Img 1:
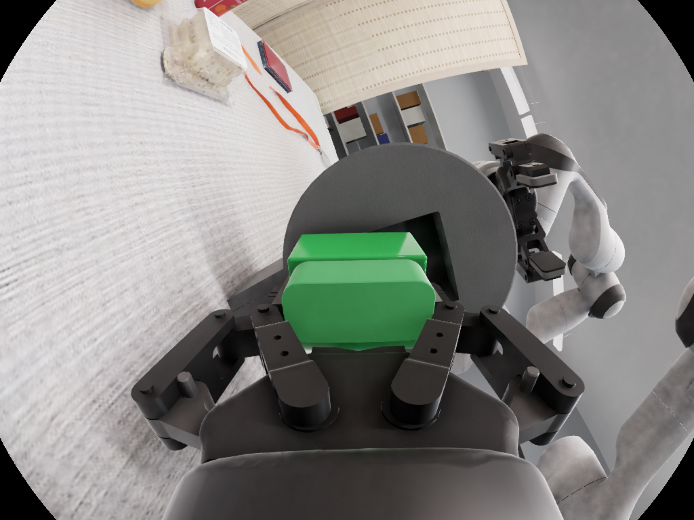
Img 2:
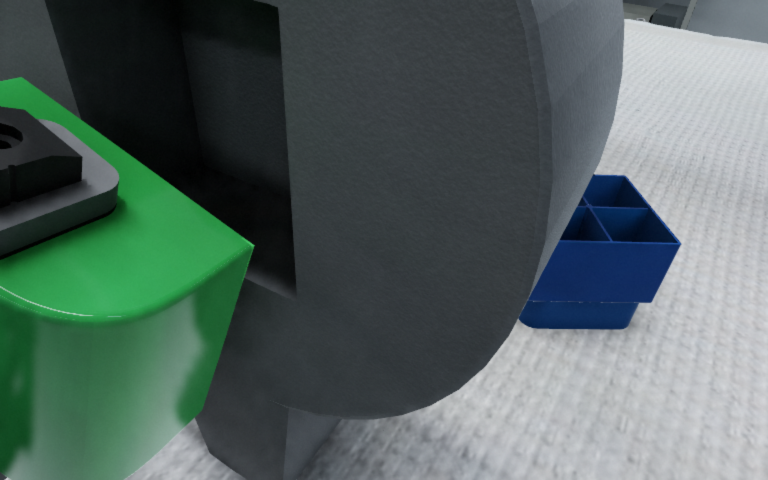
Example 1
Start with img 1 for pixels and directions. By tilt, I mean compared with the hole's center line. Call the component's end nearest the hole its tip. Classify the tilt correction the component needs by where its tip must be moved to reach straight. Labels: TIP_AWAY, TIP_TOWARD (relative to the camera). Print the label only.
TIP_AWAY
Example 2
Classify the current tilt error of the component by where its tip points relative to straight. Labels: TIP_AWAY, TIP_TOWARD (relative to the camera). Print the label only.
TIP_TOWARD
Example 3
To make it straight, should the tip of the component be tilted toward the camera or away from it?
The tip should be tilted 2° away from the camera.
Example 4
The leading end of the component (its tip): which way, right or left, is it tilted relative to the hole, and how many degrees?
Left, 6°
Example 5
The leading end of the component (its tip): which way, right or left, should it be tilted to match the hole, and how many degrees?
Right, 6°
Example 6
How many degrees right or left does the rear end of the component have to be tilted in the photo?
6° left.
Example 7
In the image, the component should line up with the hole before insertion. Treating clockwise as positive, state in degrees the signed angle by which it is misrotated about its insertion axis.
+19°
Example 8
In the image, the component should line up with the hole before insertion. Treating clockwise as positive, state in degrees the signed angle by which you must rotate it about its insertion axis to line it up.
-19°
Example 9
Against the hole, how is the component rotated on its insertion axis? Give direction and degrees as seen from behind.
Clockwise 19°
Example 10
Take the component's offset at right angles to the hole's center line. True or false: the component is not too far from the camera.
False
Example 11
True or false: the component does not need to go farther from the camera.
True
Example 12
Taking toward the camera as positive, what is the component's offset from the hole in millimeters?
-1.2 mm
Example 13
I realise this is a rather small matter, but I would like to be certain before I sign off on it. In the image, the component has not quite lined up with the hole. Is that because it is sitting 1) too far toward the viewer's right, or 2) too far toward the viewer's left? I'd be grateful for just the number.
2
